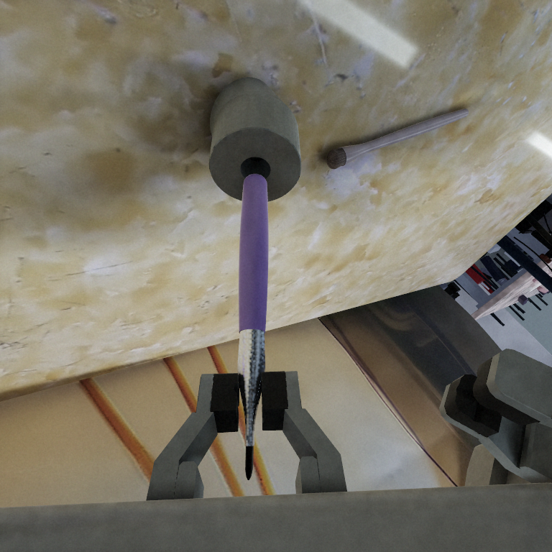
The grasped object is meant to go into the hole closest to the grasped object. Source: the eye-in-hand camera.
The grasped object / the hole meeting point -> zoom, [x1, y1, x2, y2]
[180, 90, 350, 260]
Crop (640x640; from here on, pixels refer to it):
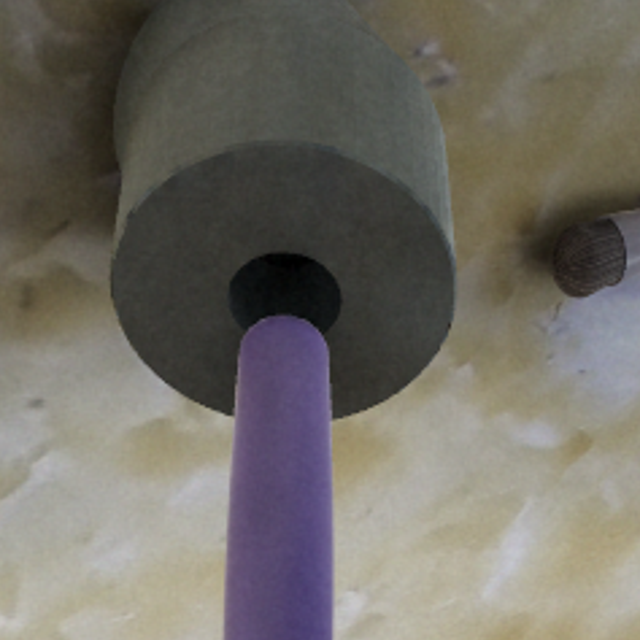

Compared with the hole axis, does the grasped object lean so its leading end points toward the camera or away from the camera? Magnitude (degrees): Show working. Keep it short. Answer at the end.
If it were straight, the grasped object would be seen about 40° from end-on
It's seen about 49° from end-on
Its rear end leans 49 - 40 = 9° away from the camera, so its leading end points toward the camera
=> 9° toward

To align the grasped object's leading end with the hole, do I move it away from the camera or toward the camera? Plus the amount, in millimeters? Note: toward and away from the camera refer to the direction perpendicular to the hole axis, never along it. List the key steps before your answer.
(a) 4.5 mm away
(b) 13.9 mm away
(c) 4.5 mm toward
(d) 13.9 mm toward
Leading end at [284, 328], hole at [284, 300]
Gap along the axis ≈ 11.8 mm
Pushed straight in, it lands at [285, 276]
Its miss has a component of 24.4 px toward the camera
Scale that way ≈ 5.4 px/mm
Offset = 24.4 / 5.4 = 4.5 mm
=> a
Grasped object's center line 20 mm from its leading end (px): [282, 441]
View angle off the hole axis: 39°
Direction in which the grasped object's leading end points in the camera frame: [-0.01, -0.91, 0.42]
